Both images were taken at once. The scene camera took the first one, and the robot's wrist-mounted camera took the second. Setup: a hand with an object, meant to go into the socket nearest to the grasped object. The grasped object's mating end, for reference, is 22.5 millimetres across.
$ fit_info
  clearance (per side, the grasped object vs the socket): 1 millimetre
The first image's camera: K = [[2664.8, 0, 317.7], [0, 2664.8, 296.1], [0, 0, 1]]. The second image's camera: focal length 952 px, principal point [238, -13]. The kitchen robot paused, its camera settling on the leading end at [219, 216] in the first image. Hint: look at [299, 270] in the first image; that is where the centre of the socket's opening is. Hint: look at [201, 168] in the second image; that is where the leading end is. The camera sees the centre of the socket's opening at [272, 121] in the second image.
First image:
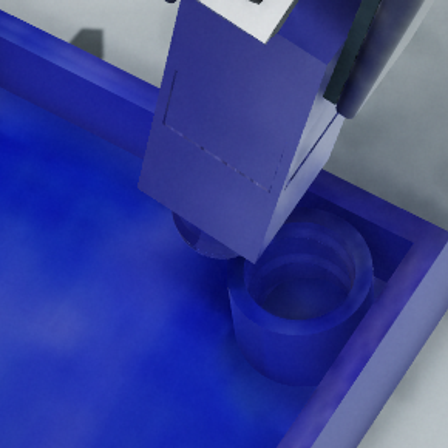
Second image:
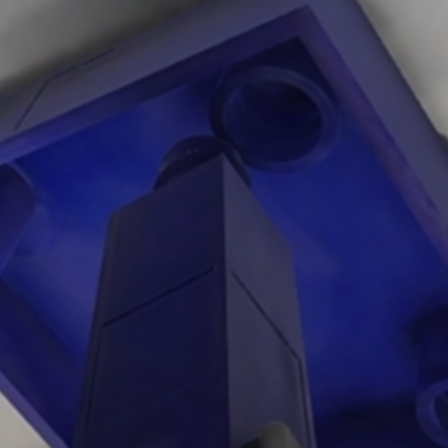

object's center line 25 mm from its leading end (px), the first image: [233, 173]
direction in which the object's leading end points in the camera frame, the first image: [-0.15, 0.34, 0.93]
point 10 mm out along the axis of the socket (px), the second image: [265, 146]
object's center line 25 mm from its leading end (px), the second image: [201, 229]
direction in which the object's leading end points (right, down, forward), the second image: [-0.03, -0.38, 0.93]
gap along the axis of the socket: 7.8 mm
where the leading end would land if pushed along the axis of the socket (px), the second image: [208, 149]
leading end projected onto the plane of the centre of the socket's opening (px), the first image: [222, 234]
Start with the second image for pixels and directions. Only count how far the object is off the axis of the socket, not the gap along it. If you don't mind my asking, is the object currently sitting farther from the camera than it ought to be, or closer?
farther
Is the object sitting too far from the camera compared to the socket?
Yes
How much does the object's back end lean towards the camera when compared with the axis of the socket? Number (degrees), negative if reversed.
+9
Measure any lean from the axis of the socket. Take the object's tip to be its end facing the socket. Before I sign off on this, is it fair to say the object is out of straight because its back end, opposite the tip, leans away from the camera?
No
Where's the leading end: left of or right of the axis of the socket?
left
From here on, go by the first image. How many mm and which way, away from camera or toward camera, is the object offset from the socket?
11.8 mm away from the camera.
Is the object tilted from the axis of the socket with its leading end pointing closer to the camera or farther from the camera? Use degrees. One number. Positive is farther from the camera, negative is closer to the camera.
+10
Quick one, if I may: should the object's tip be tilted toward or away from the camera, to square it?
Toward
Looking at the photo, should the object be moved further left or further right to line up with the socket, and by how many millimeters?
Further right, 16.1 mm
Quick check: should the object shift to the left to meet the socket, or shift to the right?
It should shift to the right.
